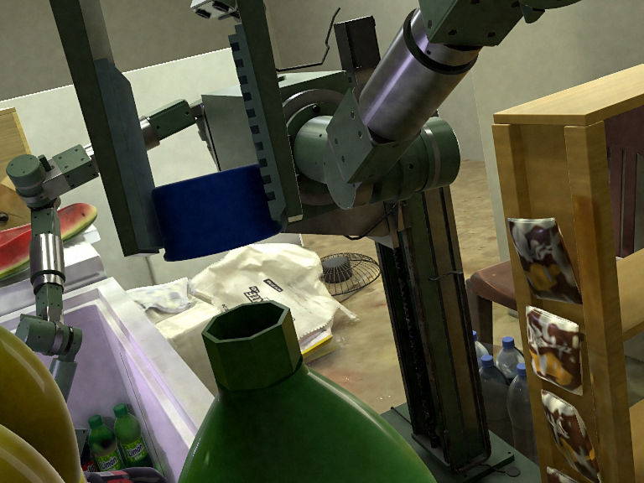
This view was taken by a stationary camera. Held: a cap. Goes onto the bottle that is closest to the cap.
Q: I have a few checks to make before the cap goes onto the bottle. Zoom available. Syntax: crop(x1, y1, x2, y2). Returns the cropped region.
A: crop(70, 190, 350, 470)
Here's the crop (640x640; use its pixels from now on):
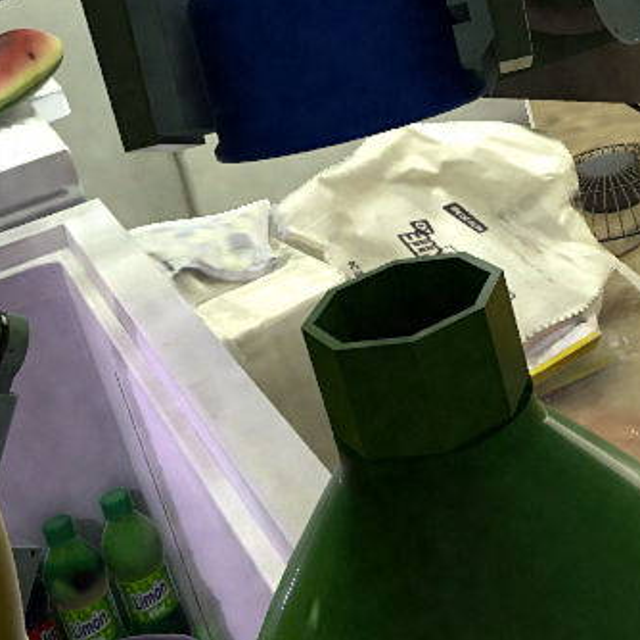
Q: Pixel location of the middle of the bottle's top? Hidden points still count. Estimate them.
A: (402, 297)
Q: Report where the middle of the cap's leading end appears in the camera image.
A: (354, 123)
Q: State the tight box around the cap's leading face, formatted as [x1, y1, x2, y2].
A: [216, 86, 488, 163]
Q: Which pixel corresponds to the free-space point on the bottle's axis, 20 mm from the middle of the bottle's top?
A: (360, 146)
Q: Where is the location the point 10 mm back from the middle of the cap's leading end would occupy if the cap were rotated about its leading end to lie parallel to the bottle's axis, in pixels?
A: (331, 40)
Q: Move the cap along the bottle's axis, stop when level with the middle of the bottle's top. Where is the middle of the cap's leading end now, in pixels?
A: (406, 312)
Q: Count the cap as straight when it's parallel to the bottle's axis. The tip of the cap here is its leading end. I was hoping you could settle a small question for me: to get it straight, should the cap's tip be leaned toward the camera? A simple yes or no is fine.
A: No
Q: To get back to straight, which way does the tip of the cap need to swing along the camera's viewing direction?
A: Away from the camera
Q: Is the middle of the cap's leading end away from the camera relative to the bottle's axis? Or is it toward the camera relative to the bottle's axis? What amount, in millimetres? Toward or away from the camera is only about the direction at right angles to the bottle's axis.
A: toward, 4.4 mm
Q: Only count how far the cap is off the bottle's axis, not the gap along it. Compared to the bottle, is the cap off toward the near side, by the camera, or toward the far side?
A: Toward the near side, 4.4 mm.
